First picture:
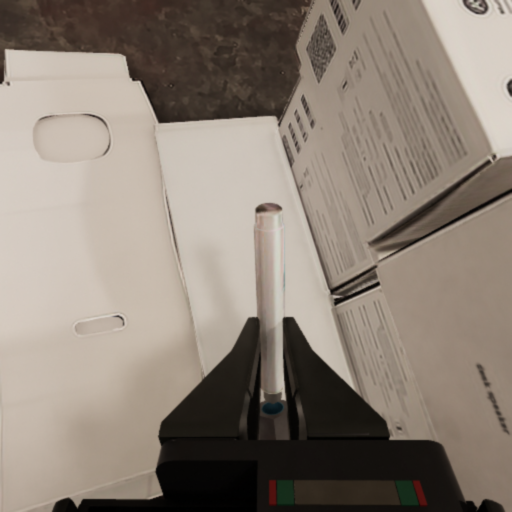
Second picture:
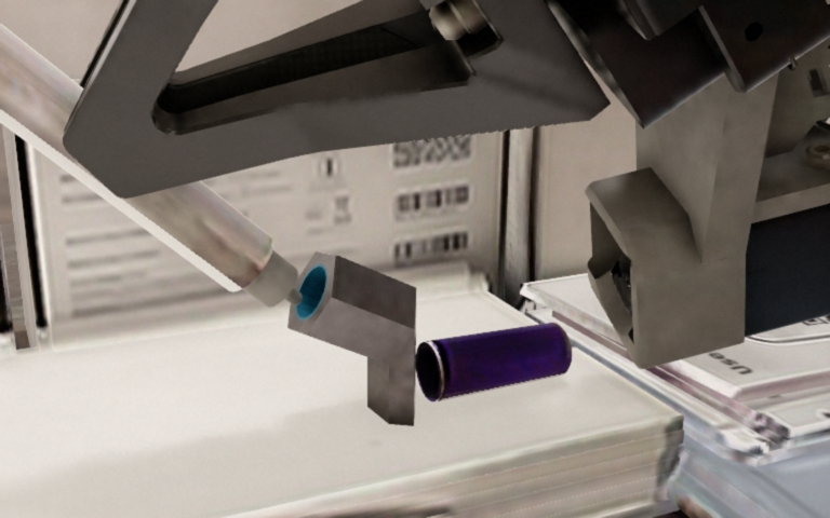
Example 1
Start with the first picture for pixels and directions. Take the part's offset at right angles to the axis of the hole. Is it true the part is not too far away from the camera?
No
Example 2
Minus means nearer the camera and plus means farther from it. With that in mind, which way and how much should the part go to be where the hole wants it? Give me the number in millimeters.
-3 mm
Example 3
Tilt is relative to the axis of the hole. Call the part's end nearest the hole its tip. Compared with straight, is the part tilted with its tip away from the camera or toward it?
It's tilted with its tip away from the camera.
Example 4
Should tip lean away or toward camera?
toward
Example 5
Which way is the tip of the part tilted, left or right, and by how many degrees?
Left, 4 degrees
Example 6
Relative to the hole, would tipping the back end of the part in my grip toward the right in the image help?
No
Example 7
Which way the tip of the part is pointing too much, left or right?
It points too much to the left.
